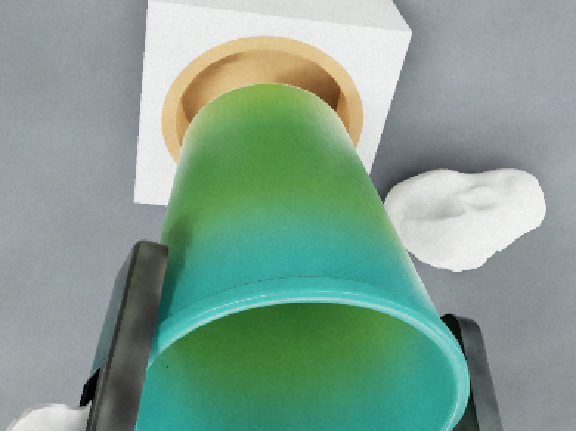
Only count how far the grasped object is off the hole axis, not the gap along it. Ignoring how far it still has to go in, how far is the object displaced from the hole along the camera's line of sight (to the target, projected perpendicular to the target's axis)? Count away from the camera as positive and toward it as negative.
-2 mm

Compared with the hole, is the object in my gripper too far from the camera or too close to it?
It's too close to the camera.

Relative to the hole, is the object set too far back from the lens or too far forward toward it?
Too far forward toward the lens, 2 mm.
